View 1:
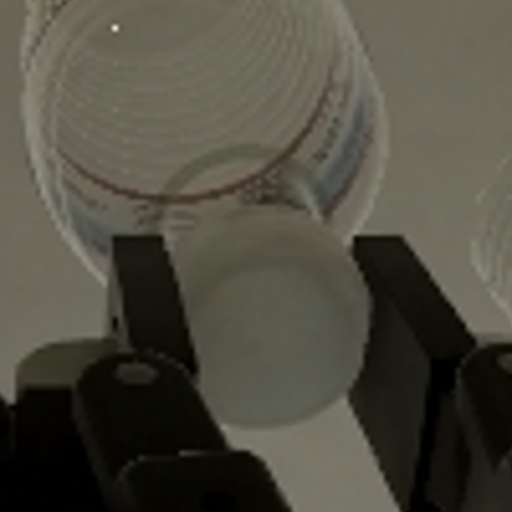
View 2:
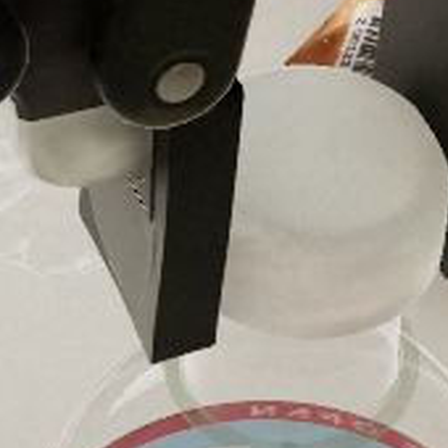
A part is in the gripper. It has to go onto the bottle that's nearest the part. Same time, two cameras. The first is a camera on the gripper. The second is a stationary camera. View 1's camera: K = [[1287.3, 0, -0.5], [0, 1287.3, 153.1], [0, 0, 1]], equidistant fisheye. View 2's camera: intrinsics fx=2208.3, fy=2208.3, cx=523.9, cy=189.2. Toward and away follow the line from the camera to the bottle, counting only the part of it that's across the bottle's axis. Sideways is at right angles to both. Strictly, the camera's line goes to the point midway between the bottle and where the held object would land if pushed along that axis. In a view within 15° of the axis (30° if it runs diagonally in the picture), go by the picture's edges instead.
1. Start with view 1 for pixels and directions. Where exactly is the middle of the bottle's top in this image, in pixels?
[254, 267]
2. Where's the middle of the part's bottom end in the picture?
[255, 302]
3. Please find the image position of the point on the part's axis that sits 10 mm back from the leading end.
[268, 337]
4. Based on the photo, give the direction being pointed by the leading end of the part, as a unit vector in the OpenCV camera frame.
[0.01, -0.33, 0.94]
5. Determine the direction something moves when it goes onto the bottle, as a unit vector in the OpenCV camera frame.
[0.00, -0.38, 0.93]
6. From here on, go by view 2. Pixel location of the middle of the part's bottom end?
[305, 232]
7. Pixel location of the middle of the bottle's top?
[296, 293]
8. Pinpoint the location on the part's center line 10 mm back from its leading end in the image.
[312, 167]
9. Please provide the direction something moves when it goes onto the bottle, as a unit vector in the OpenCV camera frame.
[-0.12, 0.69, 0.71]
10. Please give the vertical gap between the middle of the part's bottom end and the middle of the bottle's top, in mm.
7.7
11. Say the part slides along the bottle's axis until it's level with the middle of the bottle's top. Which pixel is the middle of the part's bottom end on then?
[301, 282]
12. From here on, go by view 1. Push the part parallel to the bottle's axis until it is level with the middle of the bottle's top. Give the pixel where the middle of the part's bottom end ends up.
[245, 276]
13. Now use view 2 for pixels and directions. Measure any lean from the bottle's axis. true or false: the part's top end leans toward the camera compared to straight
true
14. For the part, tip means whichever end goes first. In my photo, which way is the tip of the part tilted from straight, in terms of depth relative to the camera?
Away from the camera
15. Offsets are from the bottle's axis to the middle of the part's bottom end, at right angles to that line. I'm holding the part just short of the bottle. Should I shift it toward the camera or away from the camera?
I should shift it toward the camera.
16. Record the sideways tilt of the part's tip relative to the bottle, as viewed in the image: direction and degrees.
Left, 2°
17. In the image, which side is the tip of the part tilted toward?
Left
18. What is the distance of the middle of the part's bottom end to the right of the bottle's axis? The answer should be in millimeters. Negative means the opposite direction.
0.4
